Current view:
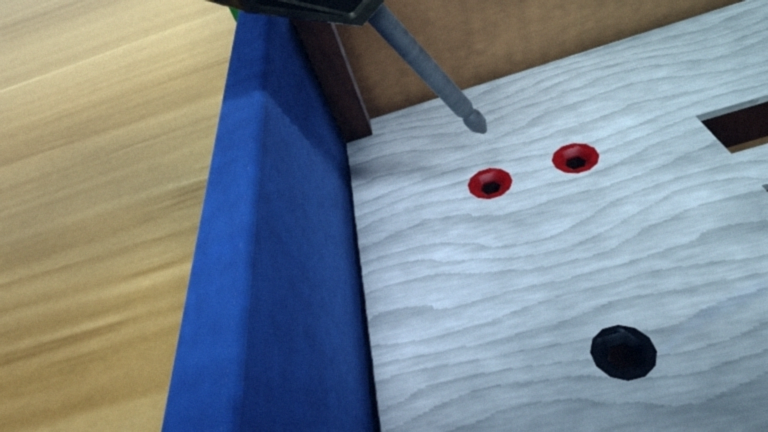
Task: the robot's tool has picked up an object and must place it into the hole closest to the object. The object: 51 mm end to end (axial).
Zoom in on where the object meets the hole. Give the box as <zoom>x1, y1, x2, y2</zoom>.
<zoom>350, 0, 640, 290</zoom>
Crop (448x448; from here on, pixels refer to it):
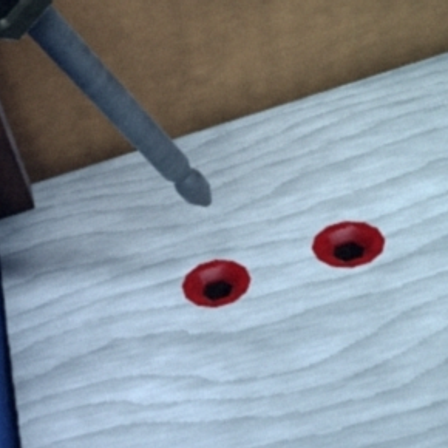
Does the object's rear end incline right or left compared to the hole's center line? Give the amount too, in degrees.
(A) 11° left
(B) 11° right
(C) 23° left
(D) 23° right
C
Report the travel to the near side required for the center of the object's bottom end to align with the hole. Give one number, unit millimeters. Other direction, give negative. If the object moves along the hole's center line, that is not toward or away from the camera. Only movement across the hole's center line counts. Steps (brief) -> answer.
Lower end at (207, 202), hole at (215, 283)
Gap along the axis ≈ 15.4 mm
Pushed straight in, it lands at (222, 282)
Its miss has a component of 0.6 px to the near side
Scale that way ≈ 4.6 px/mm
Offset = 0.6 / 4.6 = 0.1 mm
So: -0.1
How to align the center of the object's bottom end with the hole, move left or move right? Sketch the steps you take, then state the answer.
Lower end at (207, 202), hole at (215, 283)
Gap along the axis ≈ 15.4 mm
Pushed straight in, it lands at (222, 282)
Its miss has a component of 7.1 px right
Scale that way ≈ 6.8 px/mm
Offset = 7.1 / 6.8 = 1.0 mm
So: Left
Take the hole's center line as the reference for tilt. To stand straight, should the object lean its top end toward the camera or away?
away
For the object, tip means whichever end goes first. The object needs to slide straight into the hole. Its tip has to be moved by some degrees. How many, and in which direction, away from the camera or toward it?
5 degrees, toward the camera.
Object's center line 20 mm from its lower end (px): (122, 109)
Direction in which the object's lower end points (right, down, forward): [0.64, 0.48, 0.61]
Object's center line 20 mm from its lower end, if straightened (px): (182, 74)
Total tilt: 24°
